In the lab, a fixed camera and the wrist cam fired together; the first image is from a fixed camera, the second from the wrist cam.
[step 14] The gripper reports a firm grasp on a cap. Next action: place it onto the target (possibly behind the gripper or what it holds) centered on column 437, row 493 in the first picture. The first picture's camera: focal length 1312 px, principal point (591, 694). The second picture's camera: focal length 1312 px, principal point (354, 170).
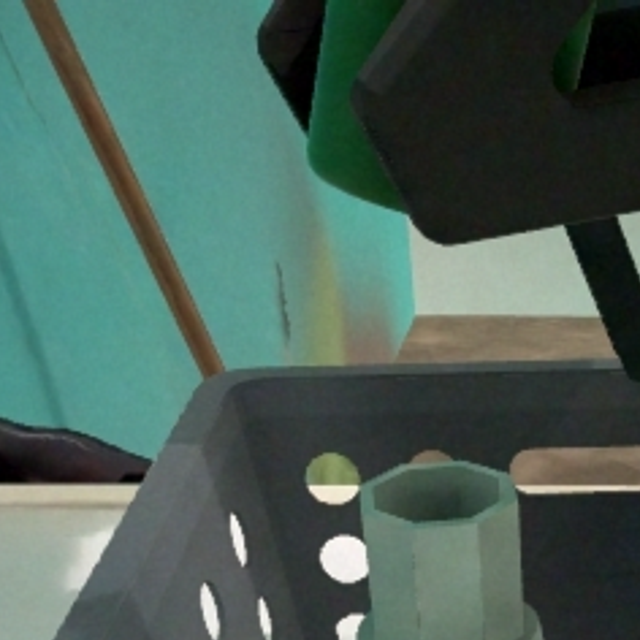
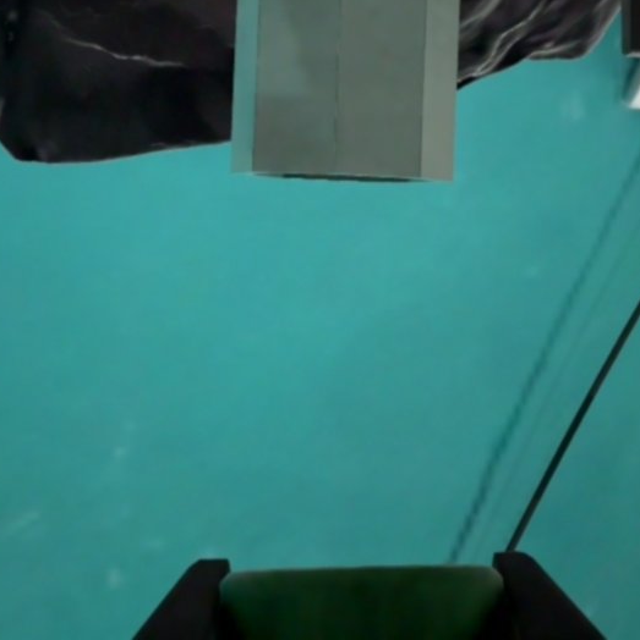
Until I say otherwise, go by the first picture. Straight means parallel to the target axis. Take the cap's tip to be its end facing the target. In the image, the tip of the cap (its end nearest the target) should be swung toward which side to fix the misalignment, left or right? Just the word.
right

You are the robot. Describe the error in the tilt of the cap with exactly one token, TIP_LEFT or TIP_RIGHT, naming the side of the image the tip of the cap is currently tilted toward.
TIP_LEFT

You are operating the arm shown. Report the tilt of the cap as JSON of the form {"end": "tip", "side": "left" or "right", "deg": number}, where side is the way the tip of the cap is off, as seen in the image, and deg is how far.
{"end": "tip", "side": "left", "deg": 15}

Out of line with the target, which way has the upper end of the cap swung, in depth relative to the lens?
Away from the lens

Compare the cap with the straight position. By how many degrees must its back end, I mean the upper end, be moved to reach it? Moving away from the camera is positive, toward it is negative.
-3°

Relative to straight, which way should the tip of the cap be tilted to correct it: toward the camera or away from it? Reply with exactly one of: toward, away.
away

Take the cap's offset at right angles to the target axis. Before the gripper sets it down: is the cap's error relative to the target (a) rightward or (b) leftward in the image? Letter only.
a

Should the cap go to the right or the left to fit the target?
It should go to the left.

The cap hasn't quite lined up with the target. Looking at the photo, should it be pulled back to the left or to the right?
It should be pulled back to the left.

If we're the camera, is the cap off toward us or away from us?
toward us

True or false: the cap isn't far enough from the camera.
True

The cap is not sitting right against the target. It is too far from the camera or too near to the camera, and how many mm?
Too near to the camera, by 2.6 mm.
